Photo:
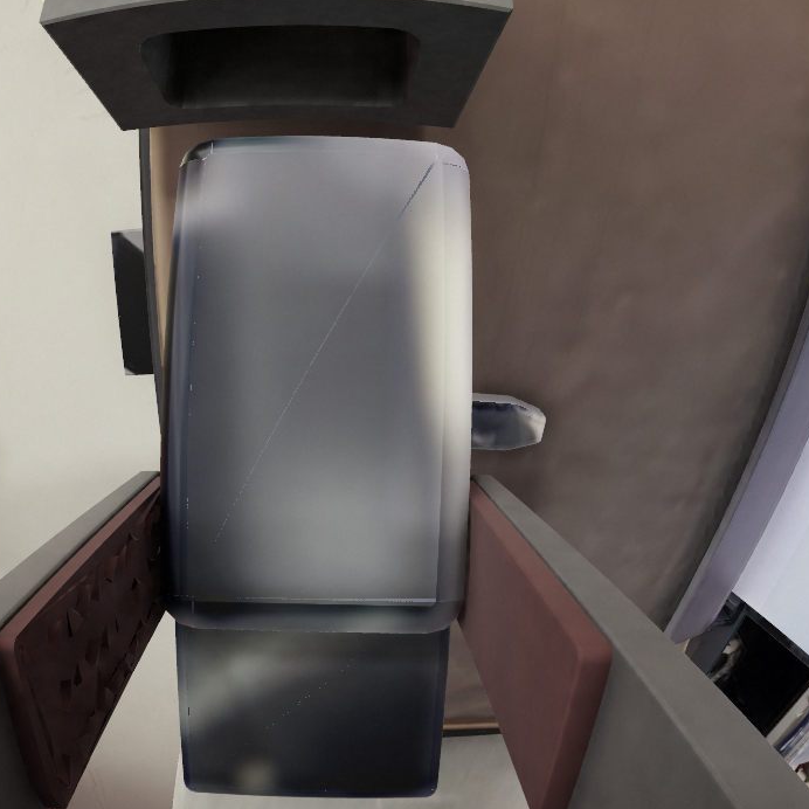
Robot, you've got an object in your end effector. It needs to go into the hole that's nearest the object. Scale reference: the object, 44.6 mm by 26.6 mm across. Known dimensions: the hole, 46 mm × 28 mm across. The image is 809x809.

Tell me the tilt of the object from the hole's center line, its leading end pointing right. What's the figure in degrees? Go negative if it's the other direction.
0.6
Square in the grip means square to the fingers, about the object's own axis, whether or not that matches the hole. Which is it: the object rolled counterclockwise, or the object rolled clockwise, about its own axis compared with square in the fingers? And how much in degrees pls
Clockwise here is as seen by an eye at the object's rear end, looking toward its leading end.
clockwise, 0.1°
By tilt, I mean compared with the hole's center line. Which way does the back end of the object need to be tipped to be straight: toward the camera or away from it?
The back end needs to be tipped away from the camera.
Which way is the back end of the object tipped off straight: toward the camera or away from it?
The back end is tipped toward the camera.
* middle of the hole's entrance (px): (281, 68)
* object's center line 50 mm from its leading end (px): (315, 454)
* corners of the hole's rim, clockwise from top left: (131, 37), (426, 31), (404, 108), (170, 111)
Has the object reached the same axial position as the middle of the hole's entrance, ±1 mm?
no
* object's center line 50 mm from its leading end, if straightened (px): (317, 454)
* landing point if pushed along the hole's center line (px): (328, 71)
